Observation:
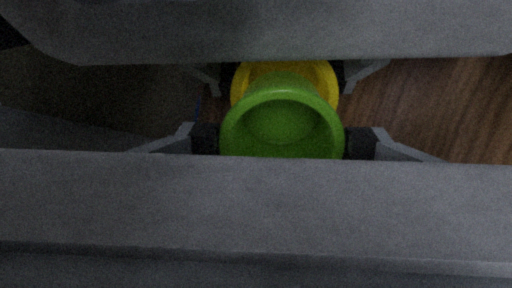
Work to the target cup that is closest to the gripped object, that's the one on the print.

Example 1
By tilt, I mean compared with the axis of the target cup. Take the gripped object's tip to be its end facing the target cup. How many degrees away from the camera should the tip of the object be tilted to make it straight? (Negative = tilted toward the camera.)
6°
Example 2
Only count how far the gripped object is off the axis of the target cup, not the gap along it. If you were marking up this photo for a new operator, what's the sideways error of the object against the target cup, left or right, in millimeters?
Left, 2 mm
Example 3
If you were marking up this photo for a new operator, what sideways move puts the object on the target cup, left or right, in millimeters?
Right, 2 mm
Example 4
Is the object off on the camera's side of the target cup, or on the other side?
the other side
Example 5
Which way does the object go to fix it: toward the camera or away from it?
Toward the camera, 3 mm.
